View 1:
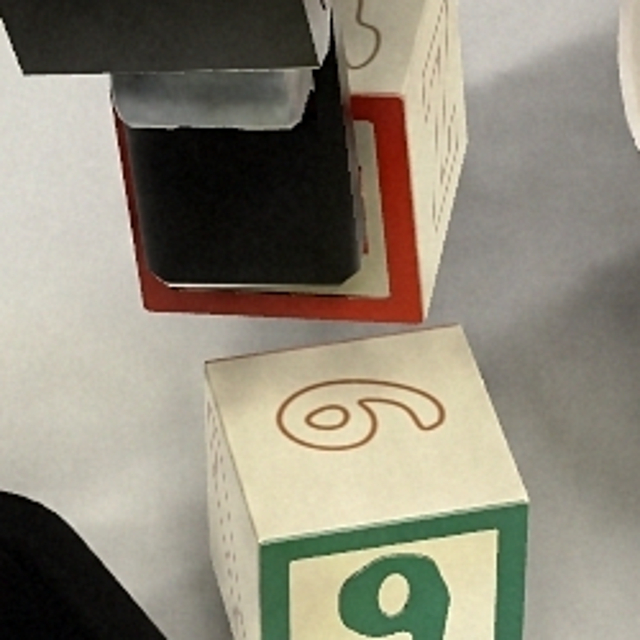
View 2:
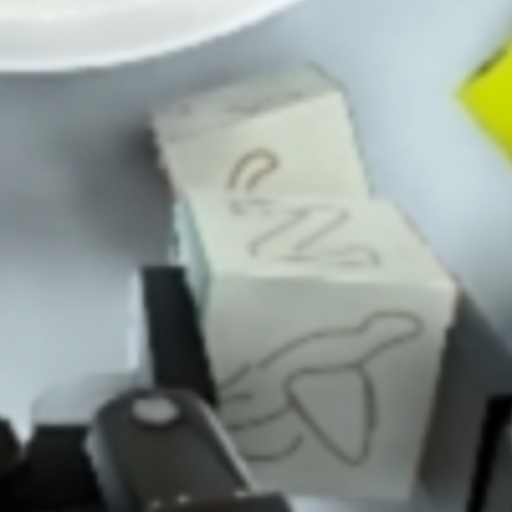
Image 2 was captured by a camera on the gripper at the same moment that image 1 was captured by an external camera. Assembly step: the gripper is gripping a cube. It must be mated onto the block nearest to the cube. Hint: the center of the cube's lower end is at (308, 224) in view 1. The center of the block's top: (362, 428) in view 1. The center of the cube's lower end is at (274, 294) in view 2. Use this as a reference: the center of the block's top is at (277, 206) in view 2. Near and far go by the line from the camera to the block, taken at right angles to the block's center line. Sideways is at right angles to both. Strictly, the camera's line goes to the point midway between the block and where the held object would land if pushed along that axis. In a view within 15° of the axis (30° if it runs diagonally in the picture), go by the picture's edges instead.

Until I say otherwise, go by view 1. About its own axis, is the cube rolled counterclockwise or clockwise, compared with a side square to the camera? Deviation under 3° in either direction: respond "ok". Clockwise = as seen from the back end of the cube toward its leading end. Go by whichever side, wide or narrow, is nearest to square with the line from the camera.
clockwise
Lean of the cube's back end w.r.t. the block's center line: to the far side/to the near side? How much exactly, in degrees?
1° to the near side
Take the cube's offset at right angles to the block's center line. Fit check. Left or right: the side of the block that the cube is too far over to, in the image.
Left
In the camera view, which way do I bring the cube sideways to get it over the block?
To the right
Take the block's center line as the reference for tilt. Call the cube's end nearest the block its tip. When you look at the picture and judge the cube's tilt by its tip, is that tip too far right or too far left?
The tip is too far right.
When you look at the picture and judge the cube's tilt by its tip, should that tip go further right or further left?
The tip should go further left.
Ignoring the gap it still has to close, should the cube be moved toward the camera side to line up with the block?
Yes
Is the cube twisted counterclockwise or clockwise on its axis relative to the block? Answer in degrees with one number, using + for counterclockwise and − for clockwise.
-22
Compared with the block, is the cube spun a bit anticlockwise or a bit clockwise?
clockwise
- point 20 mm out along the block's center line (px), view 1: (362, 286)
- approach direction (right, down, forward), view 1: [0.05, 0.74, 0.68]
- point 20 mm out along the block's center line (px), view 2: (300, 242)
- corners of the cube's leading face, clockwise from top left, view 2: (178, 185), (396, 201), (360, 393), (153, 383)
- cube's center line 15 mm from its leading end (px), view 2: (294, 340)
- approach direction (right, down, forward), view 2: [0.05, -0.22, 0.97]
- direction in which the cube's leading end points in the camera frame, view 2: [0.02, -0.30, 0.95]
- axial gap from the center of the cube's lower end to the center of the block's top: 24.7 mm
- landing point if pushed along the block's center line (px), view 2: (249, 243)
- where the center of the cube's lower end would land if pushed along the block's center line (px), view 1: (310, 400)
